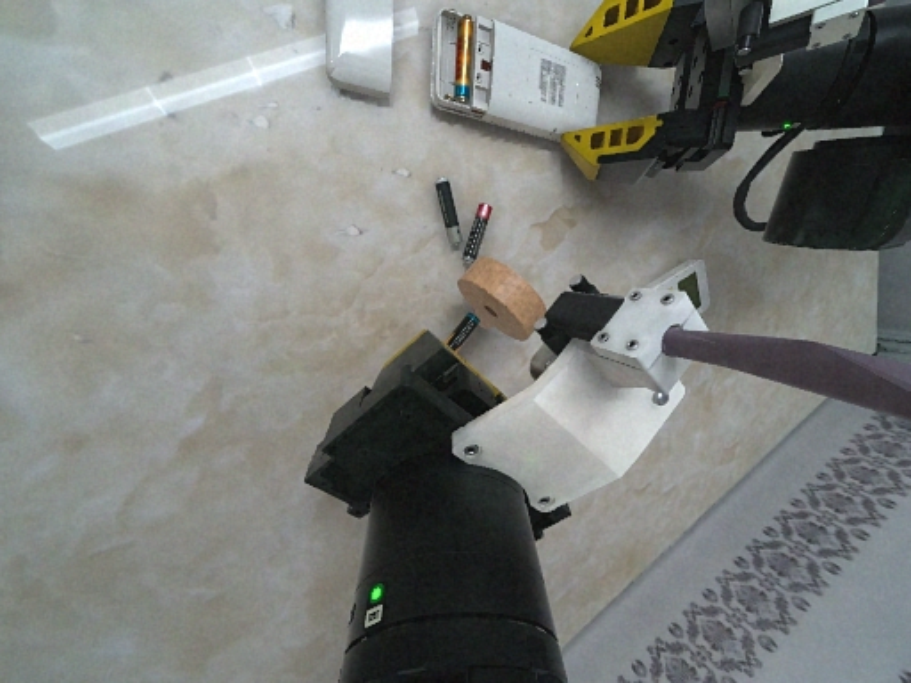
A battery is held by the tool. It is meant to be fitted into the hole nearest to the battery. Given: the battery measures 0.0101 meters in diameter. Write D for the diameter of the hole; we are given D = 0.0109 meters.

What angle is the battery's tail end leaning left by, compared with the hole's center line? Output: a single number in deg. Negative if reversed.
-3
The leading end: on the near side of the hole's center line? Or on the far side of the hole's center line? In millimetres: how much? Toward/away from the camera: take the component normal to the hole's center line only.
Hard to tell from this view: probably between 1.0 mm to the near side and 17.0 mm to the far side. A closer look or another angle would help.
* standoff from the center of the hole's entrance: 7.1 mm
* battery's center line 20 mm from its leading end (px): [455, 341]
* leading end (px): [474, 316]
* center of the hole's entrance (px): [491, 311]
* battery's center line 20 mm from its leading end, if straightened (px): [454, 339]
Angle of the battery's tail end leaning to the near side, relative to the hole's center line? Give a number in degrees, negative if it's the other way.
1
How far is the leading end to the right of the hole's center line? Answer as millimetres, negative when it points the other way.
-5.7
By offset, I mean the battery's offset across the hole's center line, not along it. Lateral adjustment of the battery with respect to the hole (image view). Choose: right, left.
Right
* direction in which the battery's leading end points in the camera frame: [0.61, -0.79, 0.13]
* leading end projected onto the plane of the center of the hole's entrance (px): [481, 308]
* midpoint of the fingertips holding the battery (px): [442, 355]
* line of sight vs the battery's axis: 77 degrees
